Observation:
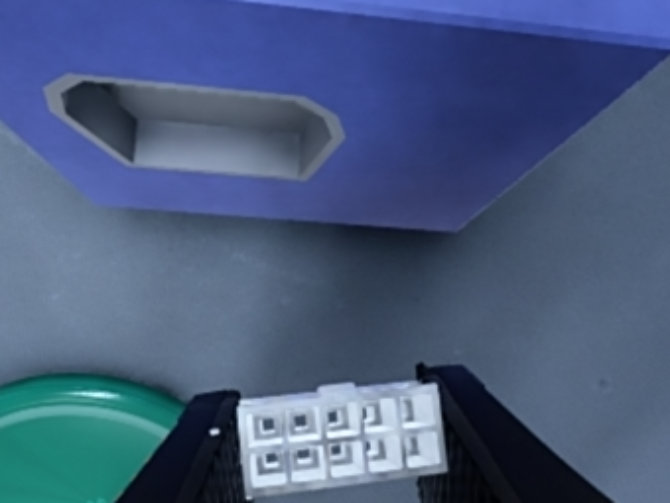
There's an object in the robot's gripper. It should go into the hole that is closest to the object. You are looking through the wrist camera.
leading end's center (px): [330, 387]
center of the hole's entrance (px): [206, 137]
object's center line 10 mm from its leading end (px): [338, 465]
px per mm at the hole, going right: 7.8
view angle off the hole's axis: 68.4 deg
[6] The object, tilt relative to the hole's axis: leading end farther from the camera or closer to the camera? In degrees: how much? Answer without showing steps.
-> farther, 3.8 deg
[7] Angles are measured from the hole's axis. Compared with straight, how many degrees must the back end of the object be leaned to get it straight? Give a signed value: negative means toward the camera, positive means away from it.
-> +3.8°
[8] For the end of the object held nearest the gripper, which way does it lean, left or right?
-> right
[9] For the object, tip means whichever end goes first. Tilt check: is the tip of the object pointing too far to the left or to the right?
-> left
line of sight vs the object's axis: 88.6 deg
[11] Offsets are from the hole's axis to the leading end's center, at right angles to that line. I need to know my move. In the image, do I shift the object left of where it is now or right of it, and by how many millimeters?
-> Left of it, 18 mm
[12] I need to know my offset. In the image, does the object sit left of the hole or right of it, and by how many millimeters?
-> Right of it, 18 mm
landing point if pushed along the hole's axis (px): [341, 146]
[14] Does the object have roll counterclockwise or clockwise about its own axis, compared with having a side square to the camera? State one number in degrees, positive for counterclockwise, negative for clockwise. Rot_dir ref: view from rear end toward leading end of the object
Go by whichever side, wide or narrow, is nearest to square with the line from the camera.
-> -4.4
